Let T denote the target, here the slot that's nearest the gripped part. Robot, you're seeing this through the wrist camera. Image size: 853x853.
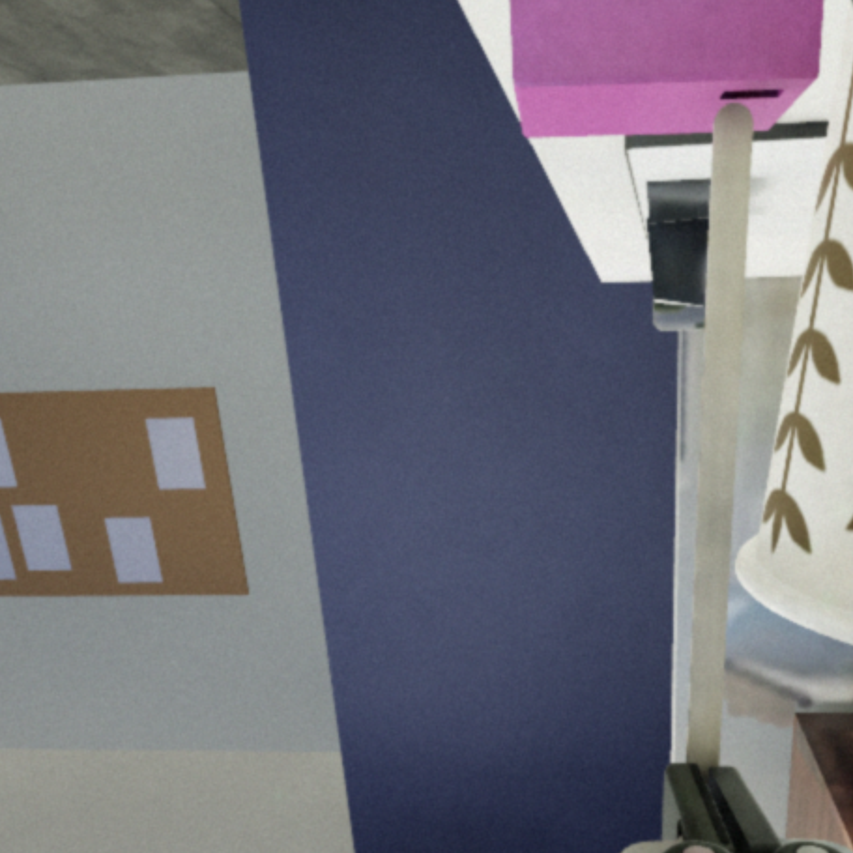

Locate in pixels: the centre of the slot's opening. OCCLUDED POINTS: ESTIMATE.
[751, 94]
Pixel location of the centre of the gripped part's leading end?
[734, 103]
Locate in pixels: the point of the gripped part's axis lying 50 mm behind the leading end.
[718, 413]
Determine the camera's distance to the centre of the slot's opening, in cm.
17.0 cm
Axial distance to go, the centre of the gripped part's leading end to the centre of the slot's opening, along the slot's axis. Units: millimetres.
1 mm
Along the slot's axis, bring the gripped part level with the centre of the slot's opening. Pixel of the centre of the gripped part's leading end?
[734, 94]
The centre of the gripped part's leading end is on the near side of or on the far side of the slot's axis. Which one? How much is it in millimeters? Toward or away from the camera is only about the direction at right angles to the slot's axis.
Near side, 1 mm
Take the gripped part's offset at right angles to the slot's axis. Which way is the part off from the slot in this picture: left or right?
left
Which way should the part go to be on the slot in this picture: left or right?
right
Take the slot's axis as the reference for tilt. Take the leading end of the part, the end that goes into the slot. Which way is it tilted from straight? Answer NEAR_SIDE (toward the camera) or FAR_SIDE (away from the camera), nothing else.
FAR_SIDE
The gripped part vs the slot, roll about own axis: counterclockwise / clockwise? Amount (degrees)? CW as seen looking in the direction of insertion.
Clockwise, 2 degrees
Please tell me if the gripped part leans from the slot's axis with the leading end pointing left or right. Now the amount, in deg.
Right, 1 degree
